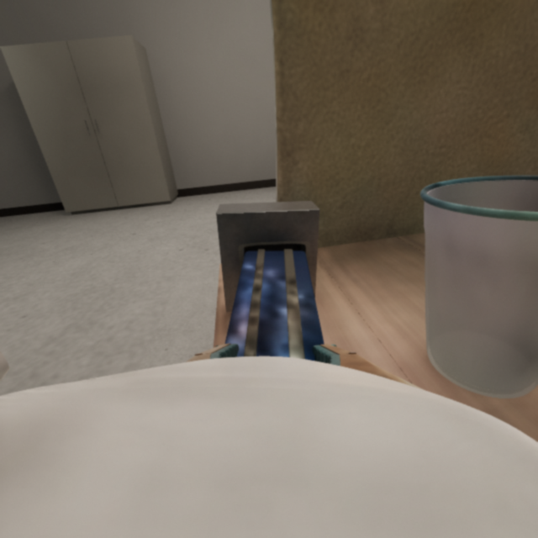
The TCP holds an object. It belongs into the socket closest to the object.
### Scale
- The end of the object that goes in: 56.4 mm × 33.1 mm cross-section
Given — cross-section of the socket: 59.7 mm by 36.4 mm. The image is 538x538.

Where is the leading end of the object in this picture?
(275, 264)
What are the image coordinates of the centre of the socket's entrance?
(274, 262)
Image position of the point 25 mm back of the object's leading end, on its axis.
(275, 277)
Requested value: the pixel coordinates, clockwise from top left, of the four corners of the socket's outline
(242, 245), (306, 242), (304, 277), (245, 280)
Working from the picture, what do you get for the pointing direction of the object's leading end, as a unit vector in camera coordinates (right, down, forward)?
[0.02, -0.48, 0.88]
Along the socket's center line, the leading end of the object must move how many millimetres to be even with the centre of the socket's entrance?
4.7 mm
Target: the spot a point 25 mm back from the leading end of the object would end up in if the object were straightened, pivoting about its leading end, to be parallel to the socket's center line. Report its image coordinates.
(277, 275)
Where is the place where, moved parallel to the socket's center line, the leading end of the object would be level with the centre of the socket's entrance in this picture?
(274, 262)
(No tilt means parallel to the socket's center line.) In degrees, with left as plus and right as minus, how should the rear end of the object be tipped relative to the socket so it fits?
-6°
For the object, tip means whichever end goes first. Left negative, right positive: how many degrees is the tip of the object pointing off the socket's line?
6°
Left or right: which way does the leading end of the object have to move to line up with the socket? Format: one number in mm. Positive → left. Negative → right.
-0.1
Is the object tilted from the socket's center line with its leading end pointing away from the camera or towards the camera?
Towards
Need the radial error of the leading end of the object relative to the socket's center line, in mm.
0.2
